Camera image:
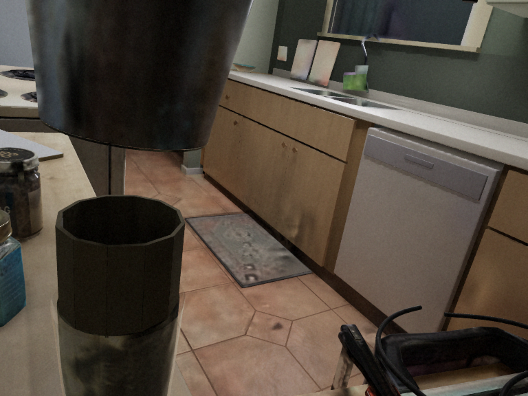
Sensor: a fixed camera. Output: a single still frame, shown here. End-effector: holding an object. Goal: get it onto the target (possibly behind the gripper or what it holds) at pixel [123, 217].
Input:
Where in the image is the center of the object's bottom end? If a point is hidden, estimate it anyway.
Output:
(129, 128)
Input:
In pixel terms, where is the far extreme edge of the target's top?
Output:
(124, 194)
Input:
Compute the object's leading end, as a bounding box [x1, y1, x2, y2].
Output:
[38, 108, 207, 152]
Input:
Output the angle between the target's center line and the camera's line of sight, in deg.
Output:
64
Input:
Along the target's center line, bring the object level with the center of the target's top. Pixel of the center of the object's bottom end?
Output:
(126, 225)
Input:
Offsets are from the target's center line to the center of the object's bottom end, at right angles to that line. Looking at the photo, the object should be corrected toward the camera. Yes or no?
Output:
No
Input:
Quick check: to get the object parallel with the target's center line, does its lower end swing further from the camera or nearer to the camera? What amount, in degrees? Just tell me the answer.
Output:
1 degree further
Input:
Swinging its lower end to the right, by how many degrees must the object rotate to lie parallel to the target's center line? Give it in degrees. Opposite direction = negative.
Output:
4
